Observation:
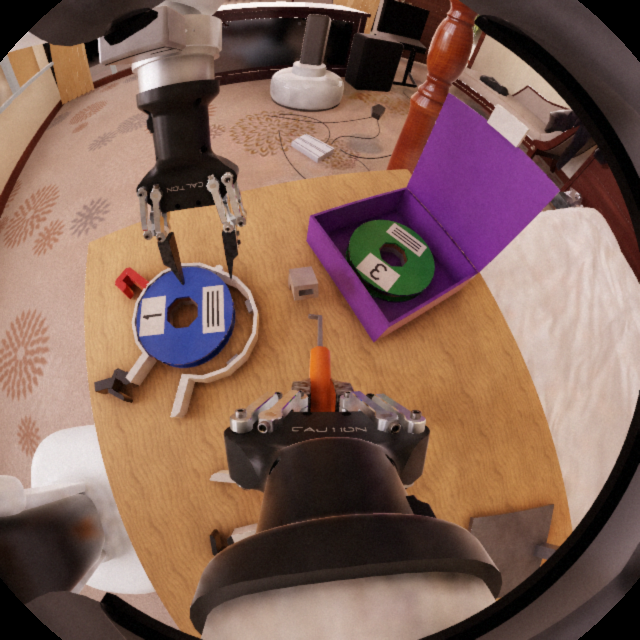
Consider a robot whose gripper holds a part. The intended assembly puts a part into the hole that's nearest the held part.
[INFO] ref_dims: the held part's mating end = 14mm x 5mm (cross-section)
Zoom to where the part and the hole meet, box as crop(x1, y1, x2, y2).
crop(250, 280, 350, 380)
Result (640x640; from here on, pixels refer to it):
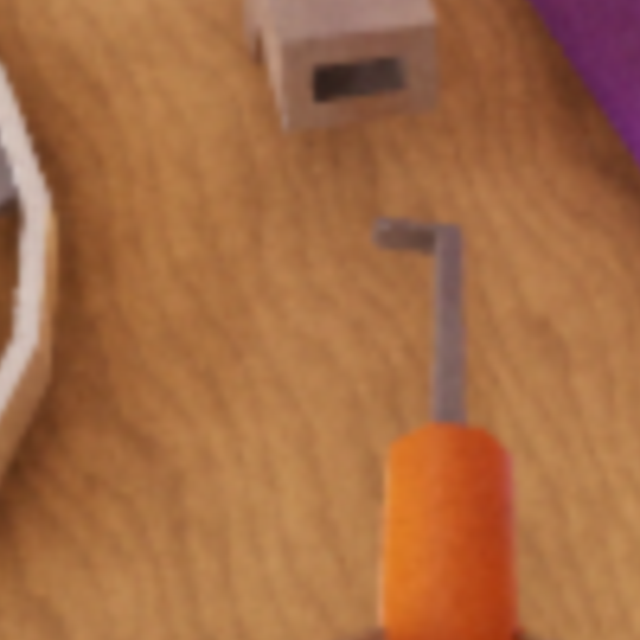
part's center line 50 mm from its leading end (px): [412, 462]
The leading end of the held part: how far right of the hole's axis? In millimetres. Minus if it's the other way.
1
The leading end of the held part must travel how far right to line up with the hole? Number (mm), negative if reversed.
-1
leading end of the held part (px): [417, 231]
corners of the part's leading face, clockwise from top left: [375, 214], [463, 224], [458, 248], [371, 238]
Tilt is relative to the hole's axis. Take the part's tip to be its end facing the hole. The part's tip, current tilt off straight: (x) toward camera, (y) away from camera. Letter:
y
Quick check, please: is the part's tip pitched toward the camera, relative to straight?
No
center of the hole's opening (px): [359, 78]
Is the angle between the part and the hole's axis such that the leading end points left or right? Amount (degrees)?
right, 12°
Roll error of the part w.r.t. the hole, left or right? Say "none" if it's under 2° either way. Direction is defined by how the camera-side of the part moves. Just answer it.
right
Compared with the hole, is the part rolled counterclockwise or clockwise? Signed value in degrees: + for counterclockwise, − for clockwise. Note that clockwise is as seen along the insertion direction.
-9
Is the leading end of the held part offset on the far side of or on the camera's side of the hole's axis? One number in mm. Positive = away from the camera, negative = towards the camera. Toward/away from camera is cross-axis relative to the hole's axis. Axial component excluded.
5
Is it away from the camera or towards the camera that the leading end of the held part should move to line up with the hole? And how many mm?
towards, 5 mm
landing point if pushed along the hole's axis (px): [374, 100]
